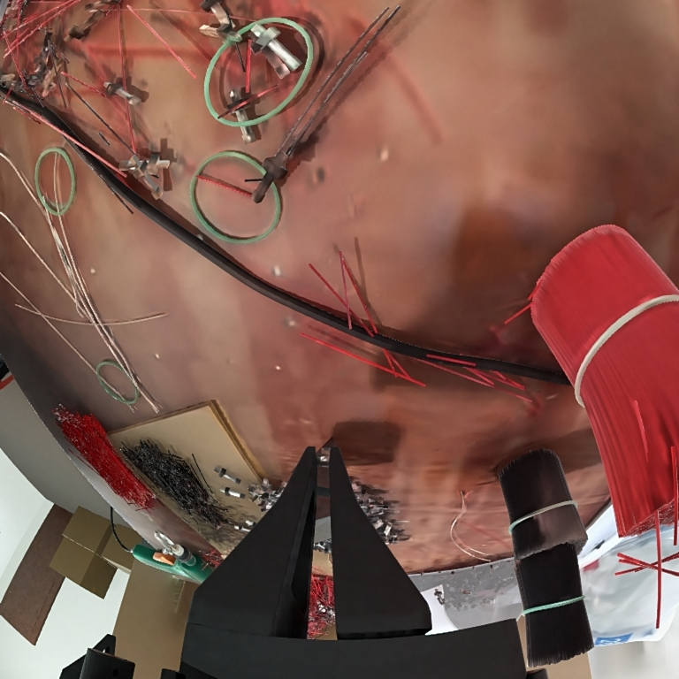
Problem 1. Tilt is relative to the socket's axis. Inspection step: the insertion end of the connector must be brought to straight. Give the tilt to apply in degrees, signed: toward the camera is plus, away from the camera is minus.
18°
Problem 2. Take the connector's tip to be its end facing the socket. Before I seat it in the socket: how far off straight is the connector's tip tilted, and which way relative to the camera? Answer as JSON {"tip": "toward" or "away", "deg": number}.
{"tip": "away", "deg": 18}
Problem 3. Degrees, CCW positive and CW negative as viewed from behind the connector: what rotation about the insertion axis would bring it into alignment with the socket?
-10°
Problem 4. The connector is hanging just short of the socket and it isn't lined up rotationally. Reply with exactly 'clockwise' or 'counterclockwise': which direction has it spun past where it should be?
counterclockwise
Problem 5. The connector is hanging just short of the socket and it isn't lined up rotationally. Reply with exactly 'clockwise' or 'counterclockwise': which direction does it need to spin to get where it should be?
clockwise
